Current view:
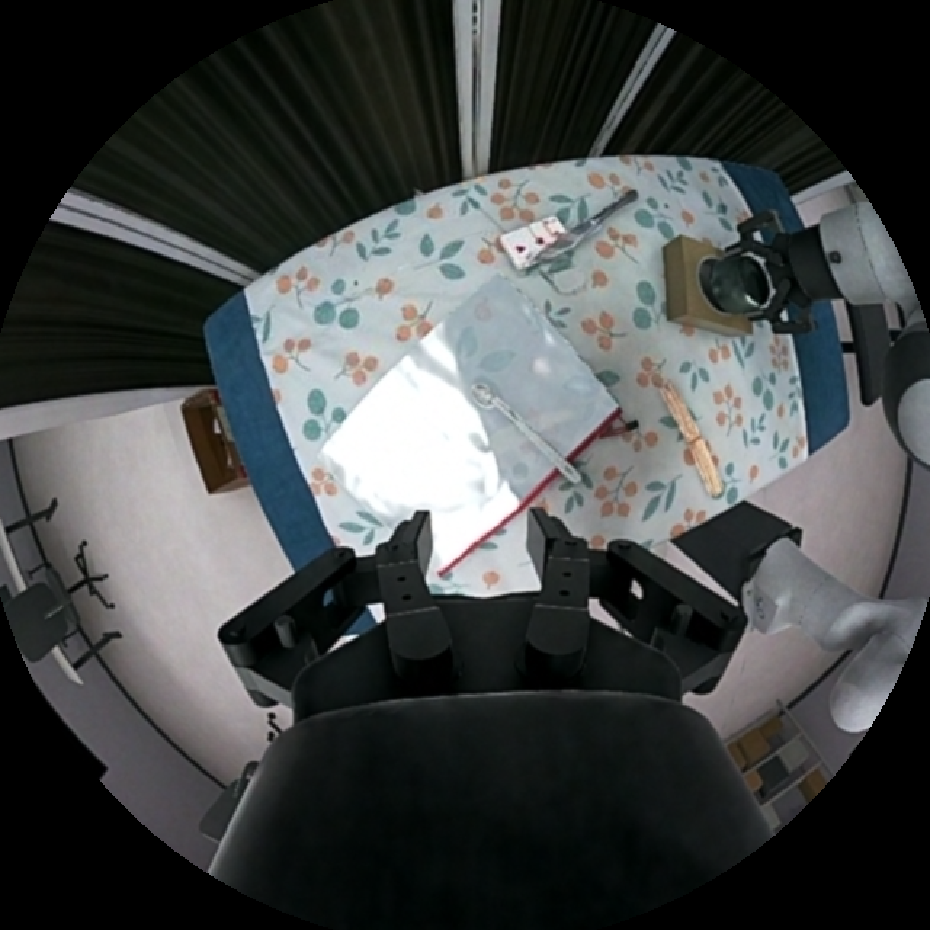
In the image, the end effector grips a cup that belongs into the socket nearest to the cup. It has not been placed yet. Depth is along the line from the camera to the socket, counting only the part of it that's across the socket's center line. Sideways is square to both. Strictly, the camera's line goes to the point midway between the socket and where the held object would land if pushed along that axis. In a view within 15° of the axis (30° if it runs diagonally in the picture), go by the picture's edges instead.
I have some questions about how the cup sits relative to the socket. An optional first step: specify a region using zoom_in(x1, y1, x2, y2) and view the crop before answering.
zoom_in(670, 190, 820, 340)
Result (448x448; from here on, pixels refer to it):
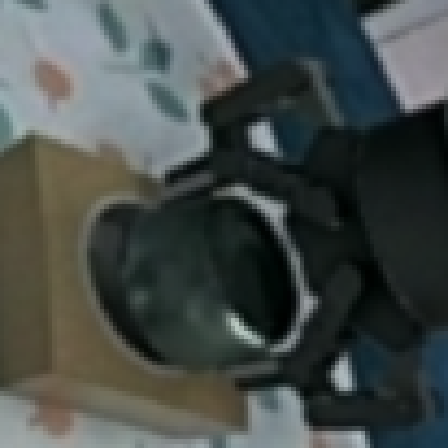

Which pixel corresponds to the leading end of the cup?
(180, 289)

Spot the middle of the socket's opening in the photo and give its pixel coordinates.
(152, 283)

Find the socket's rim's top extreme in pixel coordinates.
(115, 203)

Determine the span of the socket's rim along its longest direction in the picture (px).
176 px

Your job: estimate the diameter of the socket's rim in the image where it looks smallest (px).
107 px

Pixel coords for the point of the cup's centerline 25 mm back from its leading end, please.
(217, 279)

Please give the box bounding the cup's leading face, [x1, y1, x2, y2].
[119, 207, 234, 374]

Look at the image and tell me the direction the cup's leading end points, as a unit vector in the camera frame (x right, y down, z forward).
[-0.01, -0.23, 0.97]

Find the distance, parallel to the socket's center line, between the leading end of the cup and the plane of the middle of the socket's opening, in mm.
Hard to tell at this size: roughly 6 to 58 mm. A closer look would settle it.

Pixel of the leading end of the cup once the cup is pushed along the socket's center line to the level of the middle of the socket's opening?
(164, 295)

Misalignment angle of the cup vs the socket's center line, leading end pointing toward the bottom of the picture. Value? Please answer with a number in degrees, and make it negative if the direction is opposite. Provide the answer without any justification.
-1

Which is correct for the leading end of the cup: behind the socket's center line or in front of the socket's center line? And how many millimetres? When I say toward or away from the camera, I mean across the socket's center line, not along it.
Unclear from this view: somewhere between 4.0 mm in front and 10.0 mm behind. I'd look again from closer, or from another side.
